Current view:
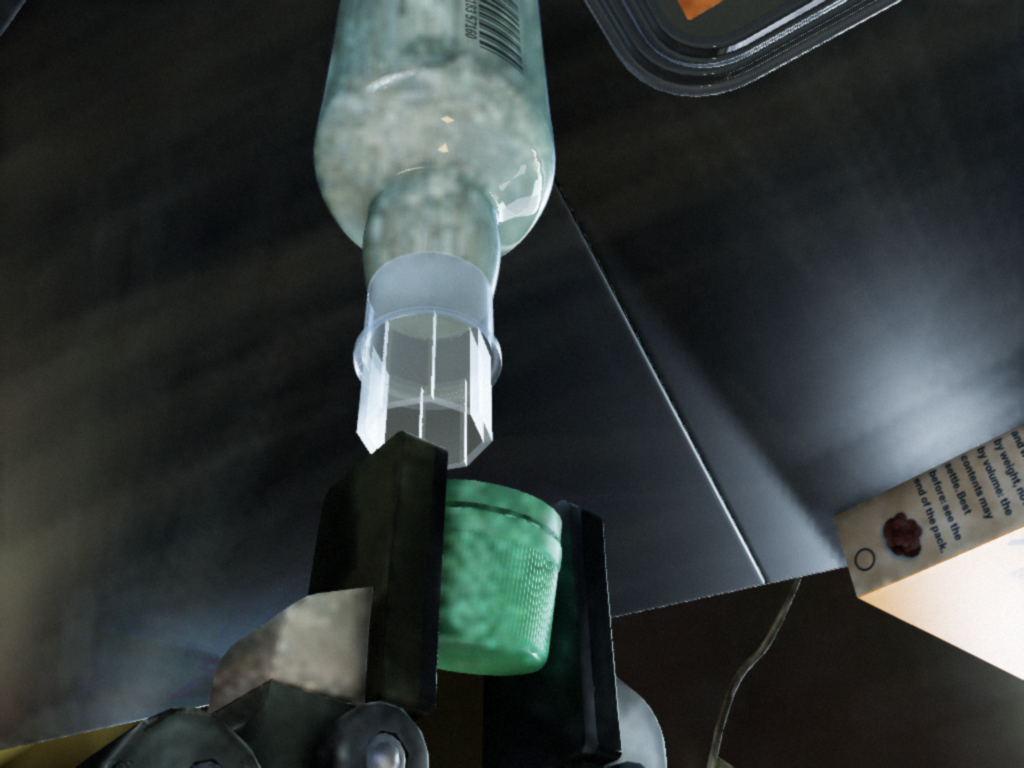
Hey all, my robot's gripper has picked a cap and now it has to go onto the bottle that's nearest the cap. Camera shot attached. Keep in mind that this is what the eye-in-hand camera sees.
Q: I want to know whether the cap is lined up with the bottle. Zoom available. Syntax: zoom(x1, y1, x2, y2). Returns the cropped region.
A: zoom(190, 270, 660, 740)
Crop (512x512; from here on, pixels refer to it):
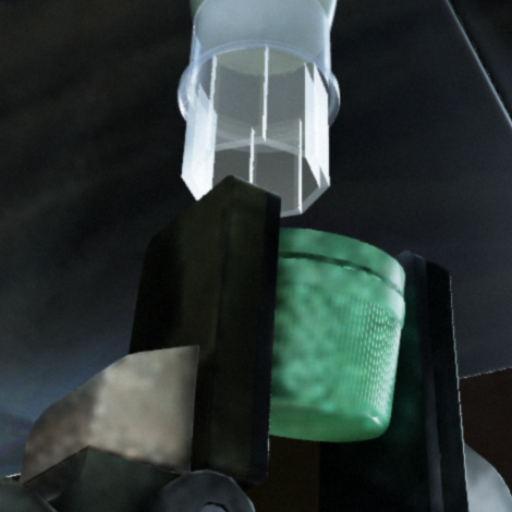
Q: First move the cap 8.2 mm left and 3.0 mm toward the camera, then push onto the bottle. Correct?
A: No. Tilt the cap's rear end 9° right and 10° toward the camera, pivoting on its leading end. Then make that move, and guide it straight on.
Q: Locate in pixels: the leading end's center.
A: (314, 264)
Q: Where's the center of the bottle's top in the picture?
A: (256, 181)
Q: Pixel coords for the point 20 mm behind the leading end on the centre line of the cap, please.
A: (290, 412)
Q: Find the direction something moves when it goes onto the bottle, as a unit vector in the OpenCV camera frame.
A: [-0.03, -0.78, 0.63]
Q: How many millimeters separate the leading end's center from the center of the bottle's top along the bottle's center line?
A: 11.6 mm
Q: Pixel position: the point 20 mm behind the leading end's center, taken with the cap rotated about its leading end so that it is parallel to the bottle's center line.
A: (315, 405)
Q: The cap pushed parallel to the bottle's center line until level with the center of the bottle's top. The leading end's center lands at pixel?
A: (313, 194)
